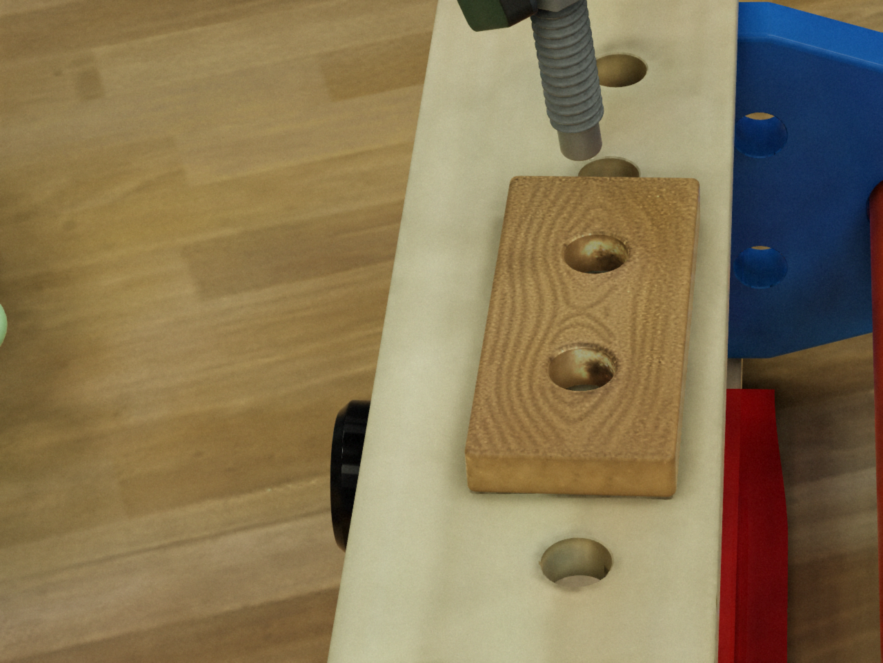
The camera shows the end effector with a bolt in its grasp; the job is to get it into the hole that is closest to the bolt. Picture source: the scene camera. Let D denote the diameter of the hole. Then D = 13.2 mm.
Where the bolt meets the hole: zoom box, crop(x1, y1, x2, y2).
crop(340, 0, 760, 420)
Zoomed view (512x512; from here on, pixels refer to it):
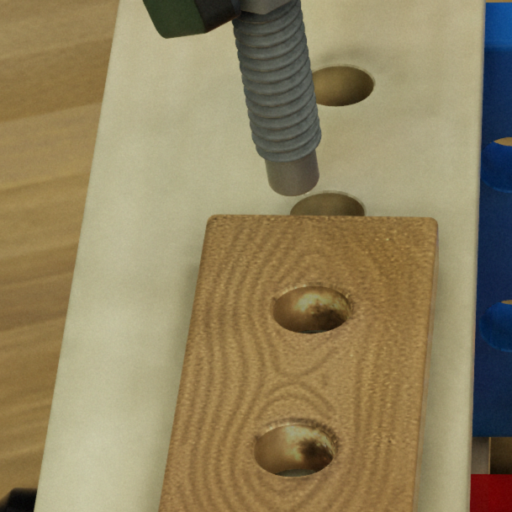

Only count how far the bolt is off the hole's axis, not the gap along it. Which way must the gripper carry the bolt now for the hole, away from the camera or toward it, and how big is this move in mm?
Toward the camera, 0.9 mm.

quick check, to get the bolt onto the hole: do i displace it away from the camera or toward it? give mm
toward the camera, 0.9 mm

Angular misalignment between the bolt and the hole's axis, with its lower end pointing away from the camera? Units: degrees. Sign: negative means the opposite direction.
5

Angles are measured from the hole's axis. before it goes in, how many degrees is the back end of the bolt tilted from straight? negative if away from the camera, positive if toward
+5°

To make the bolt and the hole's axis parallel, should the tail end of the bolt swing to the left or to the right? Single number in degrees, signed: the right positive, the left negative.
5
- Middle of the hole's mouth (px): (311, 307)
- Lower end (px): (294, 180)
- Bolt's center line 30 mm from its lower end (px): (270, 38)
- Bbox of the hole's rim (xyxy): [272, 283, 350, 331]
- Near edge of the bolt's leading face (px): (295, 197)
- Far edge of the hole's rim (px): (310, 283)
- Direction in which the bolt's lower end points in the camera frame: [0.16, 0.71, 0.69]
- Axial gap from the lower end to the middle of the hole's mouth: 25.7 mm
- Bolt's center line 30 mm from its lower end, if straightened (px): (286, 27)
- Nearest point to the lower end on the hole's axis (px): (305, 183)
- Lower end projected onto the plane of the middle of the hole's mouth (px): (300, 304)
